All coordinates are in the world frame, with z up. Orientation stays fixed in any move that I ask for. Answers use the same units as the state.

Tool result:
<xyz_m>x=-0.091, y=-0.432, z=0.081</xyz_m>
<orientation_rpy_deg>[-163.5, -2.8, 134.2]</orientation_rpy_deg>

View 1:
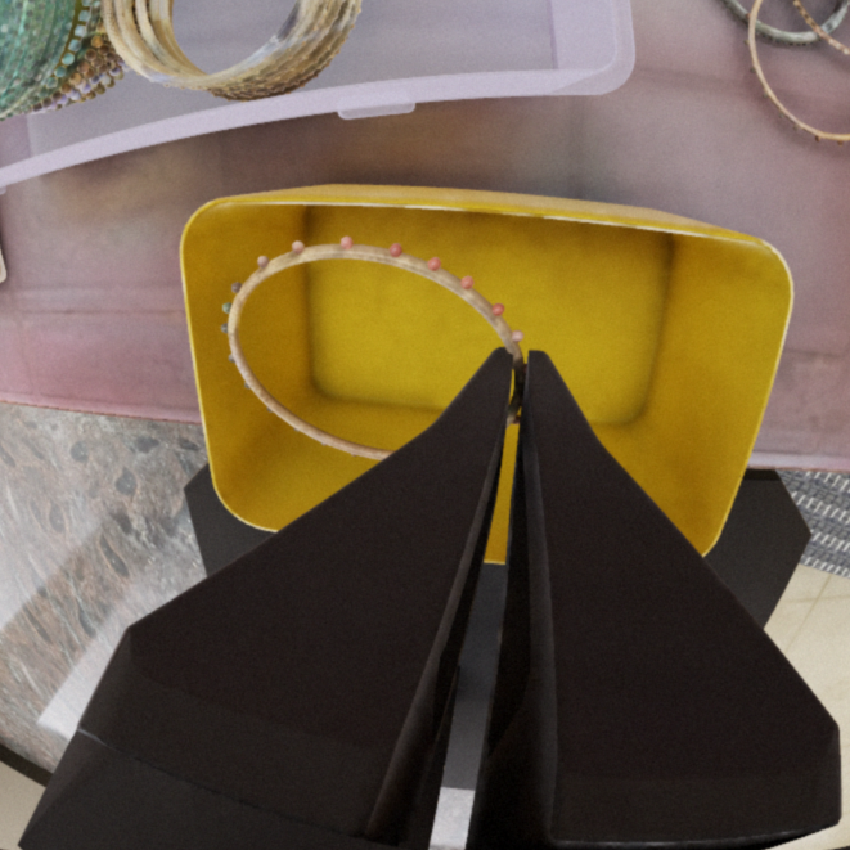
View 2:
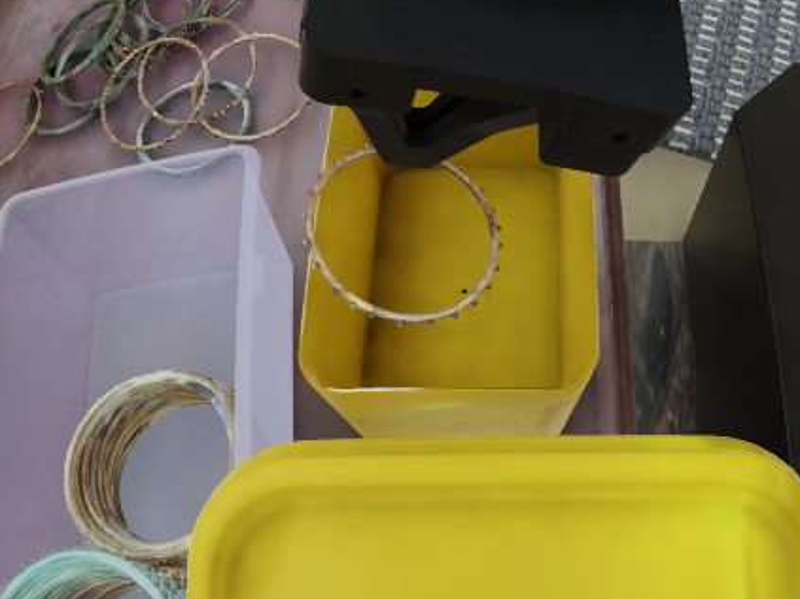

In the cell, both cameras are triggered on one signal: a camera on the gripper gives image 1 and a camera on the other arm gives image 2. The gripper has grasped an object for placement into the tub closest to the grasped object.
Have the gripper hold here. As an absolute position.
x=-0.091, y=-0.432, z=0.081

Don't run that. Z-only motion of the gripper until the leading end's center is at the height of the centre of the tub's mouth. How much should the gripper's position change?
x=0.000, y=0.000, z=-0.011
